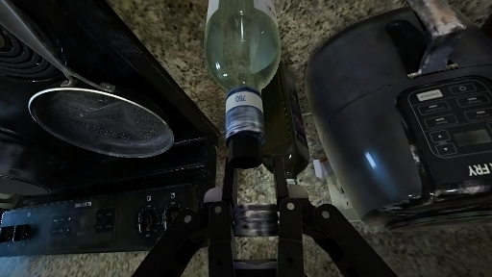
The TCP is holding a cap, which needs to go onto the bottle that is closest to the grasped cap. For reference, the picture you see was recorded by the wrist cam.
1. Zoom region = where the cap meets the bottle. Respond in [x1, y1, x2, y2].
[200, 110, 330, 240]
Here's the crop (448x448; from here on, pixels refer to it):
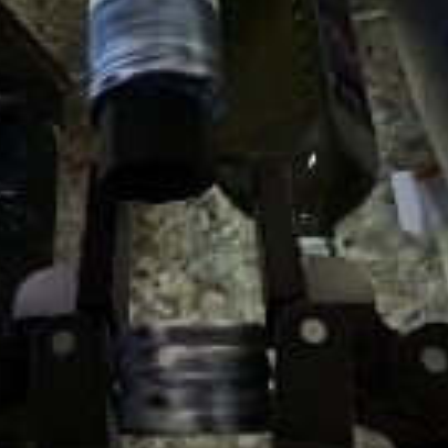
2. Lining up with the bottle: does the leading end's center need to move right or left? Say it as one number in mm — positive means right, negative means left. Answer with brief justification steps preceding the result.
Leading end at [191, 330], bottle at [158, 181]
Gap along the axis ≈ 27.2 mm
Pushed straight on, it lands at [185, 200]
Its miss has a component of 25.9 px right
Scale that way ≈ 4.84 px/mm
Offset = 25.9 / 4.84 = 5.4 mm
=> -5.4
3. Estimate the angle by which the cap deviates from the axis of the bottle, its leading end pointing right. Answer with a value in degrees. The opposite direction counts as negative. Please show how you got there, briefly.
Leading end at [191, 330]
10 mm back along its center line: [193, 386]
If it were straight, that would be at [194, 385]
The difference has a component of 0.7 px left
At about 5.37 px/mm, that's 0.7 / 5.37 = 0.1 mm
Its rear end leans asin(0.1 / 10) = 1° that way, so its leading end points right
=> 1
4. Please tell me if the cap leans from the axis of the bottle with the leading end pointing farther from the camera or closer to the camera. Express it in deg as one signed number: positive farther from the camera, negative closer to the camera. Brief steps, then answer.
If it were straight, the cap would be seen about 78° from end-on
It's seen about 82° from end-on
Its rear end leans 82 - 78 = 4° farther from the camera, so its leading end points closer to the camera
=> -4
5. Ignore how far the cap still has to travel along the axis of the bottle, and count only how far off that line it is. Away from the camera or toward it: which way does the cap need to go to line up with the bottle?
toward
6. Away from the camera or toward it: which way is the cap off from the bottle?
away
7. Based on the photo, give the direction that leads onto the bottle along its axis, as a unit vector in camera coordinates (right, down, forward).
[-0.03, -0.86, 0.51]
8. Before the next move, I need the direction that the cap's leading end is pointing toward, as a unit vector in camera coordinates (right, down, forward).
[-0.02, -0.89, 0.45]
